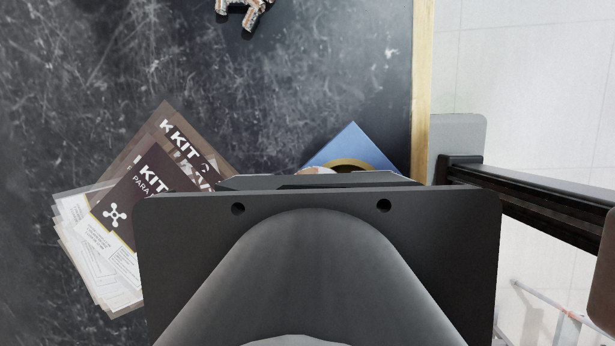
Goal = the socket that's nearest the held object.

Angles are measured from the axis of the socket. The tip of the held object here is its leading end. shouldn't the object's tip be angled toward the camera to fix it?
yes
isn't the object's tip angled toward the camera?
no
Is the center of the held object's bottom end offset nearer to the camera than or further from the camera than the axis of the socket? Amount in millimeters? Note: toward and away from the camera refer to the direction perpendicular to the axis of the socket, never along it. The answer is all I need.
5.0 mm nearer
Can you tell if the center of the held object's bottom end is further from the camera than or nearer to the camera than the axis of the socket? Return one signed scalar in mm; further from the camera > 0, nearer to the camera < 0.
-5.0
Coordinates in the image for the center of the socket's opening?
(345, 200)
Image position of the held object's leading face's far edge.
(319, 231)
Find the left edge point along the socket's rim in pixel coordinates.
(309, 202)
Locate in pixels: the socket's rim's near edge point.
(342, 164)
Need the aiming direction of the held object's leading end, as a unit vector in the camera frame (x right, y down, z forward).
[0.06, -0.09, 0.99]
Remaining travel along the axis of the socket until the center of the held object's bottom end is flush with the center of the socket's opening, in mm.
Unclear at this size: about 2 to 23 mm. A closer look would settle it.
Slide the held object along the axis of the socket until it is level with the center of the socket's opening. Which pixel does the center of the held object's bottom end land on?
(316, 196)
